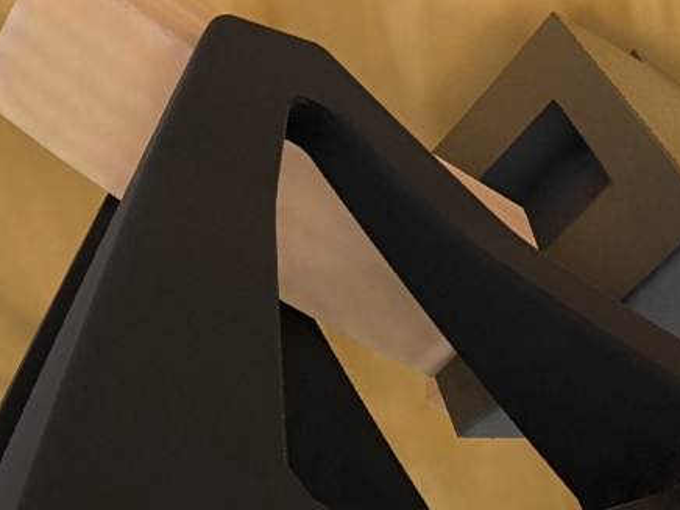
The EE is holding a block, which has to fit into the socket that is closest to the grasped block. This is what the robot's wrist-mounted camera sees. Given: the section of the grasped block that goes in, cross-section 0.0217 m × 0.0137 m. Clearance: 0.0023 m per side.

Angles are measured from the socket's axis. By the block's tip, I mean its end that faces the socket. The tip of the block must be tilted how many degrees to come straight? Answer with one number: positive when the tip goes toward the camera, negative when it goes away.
-22°
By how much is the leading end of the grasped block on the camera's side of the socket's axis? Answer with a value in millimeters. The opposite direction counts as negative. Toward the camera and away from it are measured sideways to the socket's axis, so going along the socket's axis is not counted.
7.0
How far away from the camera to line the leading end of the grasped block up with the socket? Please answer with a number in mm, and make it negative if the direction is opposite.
7.0
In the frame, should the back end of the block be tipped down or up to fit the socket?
down
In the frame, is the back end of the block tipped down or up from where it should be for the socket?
up
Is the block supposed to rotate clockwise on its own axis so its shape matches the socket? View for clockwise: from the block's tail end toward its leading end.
yes
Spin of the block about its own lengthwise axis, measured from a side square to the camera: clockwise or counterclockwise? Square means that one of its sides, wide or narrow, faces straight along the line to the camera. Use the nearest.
clockwise
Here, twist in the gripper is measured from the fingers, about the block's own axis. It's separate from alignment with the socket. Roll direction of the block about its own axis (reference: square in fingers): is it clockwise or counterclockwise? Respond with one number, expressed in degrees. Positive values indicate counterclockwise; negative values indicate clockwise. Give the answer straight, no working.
13
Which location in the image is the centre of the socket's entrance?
(521, 201)
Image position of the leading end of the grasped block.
(481, 294)
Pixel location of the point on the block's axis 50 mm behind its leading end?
(138, 85)
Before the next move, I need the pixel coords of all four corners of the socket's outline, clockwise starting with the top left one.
(553, 96), (613, 180), (485, 305), (443, 215)
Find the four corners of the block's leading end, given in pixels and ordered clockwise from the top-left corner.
(525, 208), (543, 260), (433, 380), (429, 319)
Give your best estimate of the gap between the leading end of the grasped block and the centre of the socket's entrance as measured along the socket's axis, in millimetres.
9.8 mm
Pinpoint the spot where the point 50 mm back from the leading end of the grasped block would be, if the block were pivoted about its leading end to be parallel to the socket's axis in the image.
(107, 193)
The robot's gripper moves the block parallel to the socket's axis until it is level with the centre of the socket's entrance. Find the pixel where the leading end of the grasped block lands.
(530, 302)
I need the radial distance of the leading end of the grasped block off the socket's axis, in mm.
15.4 mm
